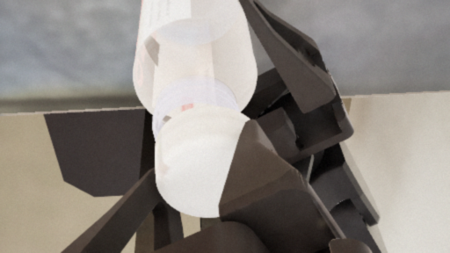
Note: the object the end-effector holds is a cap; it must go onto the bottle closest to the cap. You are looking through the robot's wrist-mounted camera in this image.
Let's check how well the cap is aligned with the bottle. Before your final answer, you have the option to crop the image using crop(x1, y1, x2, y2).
crop(100, 40, 300, 240)
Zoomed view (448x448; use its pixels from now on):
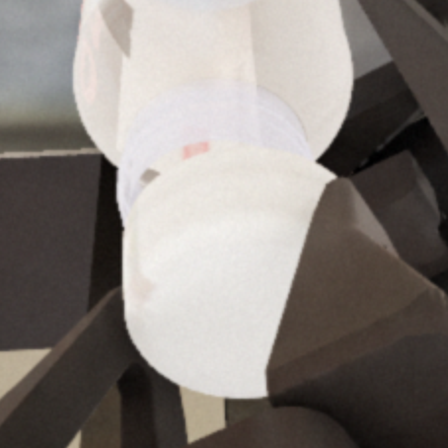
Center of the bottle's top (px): [218, 213]
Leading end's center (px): [244, 238]
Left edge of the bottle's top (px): [120, 219]
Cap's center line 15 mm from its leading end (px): [247, 298]
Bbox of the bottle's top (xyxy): [122, 136, 315, 283]
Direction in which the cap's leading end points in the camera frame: [-0.06, -0.62, 0.78]
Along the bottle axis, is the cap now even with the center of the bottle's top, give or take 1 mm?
No
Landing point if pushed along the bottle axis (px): [243, 212]
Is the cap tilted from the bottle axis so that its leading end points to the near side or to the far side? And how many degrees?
0.6° to the far side
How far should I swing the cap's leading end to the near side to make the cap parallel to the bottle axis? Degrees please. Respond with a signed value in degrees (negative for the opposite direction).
0.6
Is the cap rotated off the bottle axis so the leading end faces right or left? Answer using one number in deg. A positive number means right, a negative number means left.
0.5
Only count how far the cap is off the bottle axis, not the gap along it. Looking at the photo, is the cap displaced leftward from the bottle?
No
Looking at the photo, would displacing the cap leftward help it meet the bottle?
Yes
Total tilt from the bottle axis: 0.7°
